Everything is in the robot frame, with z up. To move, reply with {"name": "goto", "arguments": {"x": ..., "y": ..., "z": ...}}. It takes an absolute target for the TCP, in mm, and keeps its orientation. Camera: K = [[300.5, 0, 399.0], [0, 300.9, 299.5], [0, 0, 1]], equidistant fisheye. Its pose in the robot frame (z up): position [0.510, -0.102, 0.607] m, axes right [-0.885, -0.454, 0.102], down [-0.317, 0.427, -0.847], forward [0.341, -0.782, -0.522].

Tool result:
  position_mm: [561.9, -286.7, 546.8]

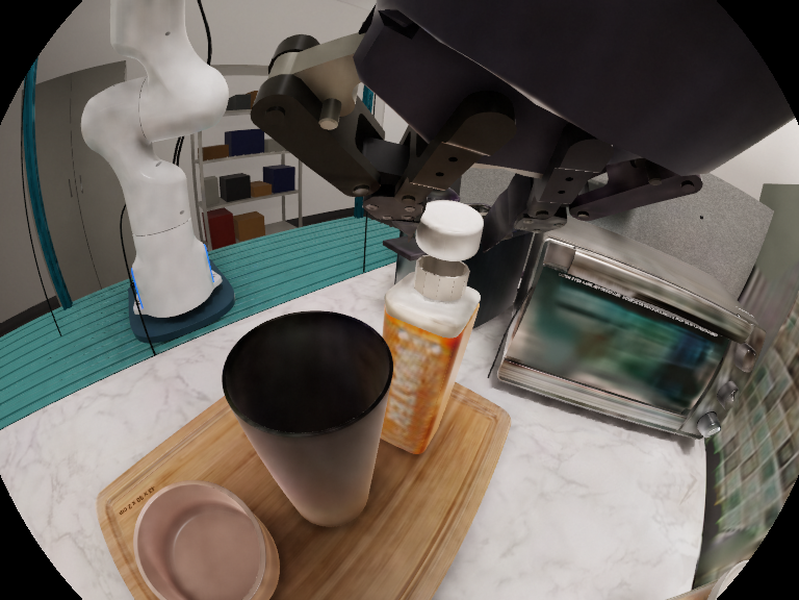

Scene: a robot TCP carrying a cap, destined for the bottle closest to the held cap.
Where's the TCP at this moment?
[561.9, -286.7, 546.8]

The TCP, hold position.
{"name": "goto", "arguments": {"x": 561.9, "y": -286.7, "z": 546.8}}
